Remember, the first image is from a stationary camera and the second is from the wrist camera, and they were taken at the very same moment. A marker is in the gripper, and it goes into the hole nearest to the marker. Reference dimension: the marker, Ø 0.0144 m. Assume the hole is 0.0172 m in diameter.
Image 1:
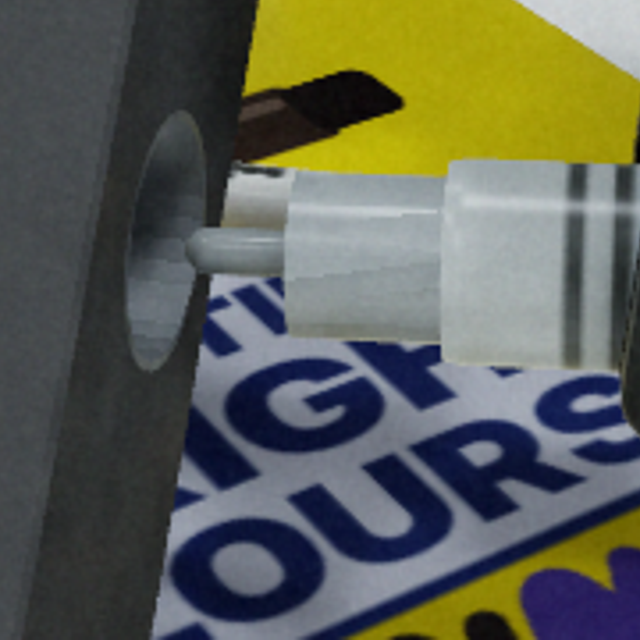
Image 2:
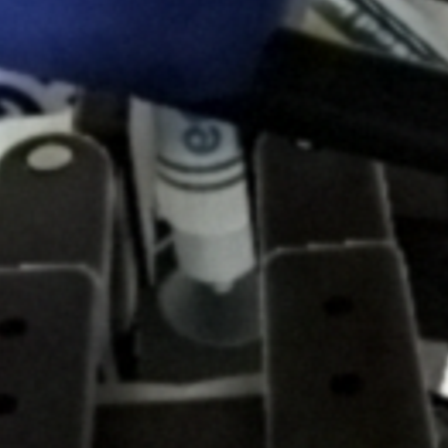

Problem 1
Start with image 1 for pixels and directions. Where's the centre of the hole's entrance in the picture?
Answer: (167, 240)
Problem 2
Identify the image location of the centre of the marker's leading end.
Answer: (186, 250)
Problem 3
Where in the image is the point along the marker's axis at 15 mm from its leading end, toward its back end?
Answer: (396, 258)
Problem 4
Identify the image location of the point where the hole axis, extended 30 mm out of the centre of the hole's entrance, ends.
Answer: (585, 293)
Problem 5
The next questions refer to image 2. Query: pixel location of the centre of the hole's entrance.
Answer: (222, 298)
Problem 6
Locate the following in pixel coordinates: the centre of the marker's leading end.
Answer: (222, 289)
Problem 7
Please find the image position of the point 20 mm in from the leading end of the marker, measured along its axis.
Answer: (210, 191)
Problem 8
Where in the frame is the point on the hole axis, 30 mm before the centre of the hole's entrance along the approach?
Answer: (235, 146)
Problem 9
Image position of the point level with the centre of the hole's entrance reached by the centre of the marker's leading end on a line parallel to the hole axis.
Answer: (221, 295)
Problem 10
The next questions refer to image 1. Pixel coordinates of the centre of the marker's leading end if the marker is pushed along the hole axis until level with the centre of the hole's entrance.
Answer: (168, 247)
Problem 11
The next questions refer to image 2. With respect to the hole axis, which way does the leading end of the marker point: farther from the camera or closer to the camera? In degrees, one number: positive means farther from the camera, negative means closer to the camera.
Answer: 1
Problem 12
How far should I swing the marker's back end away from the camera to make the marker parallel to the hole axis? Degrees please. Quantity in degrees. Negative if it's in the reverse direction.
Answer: 1
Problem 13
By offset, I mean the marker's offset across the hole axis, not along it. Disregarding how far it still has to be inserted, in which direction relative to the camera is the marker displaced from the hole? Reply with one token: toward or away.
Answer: away
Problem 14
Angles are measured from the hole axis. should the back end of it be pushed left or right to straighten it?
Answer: right
